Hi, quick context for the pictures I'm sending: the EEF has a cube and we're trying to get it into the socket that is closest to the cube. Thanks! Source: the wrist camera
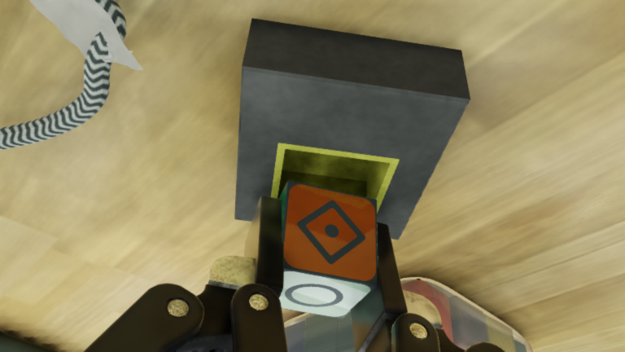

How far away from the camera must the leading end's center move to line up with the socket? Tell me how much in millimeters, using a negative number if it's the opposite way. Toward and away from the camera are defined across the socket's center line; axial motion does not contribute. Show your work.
Leading end at (318, 212), socket at (329, 187)
Gap along the axis ≈ 3.9 mm
Pushed straight in, it lands at (319, 202)
Its miss has a component of 15.3 px farther from the camera
Scale that way ≈ 1.81 px/mm
Offset = 15.3 / 1.81 = 8.5 mm
So: -8.5
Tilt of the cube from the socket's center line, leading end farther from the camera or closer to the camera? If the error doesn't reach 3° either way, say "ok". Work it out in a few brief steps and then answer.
If it were straight, the cube would be seen about 55° from end-on
It's seen about 59° from end-on
Its rear end leans 59 - 55 = 4° farther from the camera, so its leading end points closer to the camera
So: closer
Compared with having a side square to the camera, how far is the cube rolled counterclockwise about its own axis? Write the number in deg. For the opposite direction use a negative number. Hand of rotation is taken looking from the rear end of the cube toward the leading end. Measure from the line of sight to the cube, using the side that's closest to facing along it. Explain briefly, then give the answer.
Across its leading end, its midline runs from (275, 203) to (359, 220)
Square to the camera, that would run from (274, 209) to (362, 214)
So it's rolled about 17° clockwise
So: -17
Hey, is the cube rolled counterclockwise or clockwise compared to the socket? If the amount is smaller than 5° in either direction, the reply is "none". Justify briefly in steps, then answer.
Across its leading end, its midline runs from (275, 203) to (359, 220)
Matched to the socket, that would run from (274, 206) to (362, 217)
So it's rolled about 10° clockwise
So: clockwise
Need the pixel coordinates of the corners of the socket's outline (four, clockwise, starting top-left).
(285, 148), (390, 163), (367, 221), (275, 209)
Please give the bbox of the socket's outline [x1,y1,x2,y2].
[275, 148, 390, 221]
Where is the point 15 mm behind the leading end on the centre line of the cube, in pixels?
(316, 253)
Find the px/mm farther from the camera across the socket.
1.9
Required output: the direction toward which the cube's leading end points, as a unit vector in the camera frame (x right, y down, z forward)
[0.05, -0.82, 0.57]
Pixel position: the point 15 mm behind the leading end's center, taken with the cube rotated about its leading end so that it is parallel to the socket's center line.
(316, 251)
